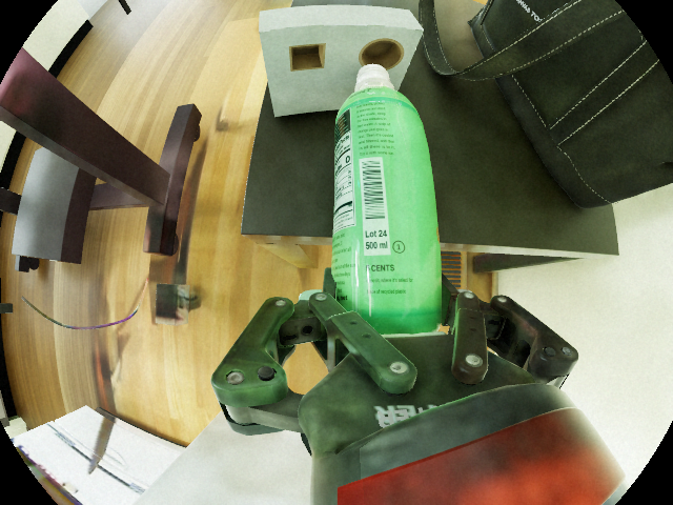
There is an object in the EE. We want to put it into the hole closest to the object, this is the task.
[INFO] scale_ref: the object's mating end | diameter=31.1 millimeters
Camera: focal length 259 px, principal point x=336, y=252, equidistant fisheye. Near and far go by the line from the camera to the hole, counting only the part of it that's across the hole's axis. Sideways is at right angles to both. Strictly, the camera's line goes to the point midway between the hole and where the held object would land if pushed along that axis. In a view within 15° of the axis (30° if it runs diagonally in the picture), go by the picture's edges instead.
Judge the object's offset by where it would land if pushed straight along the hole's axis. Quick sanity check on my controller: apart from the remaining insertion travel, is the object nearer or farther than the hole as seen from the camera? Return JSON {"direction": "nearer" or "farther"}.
{"direction": "farther"}

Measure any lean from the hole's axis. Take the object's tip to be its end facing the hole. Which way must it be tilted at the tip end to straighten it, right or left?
left

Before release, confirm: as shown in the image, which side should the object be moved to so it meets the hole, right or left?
Right

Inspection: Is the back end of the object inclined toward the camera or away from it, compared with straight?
The back end is inclined 6° toward the camera.

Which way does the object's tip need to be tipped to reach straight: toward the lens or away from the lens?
Toward the lens, by 6°.
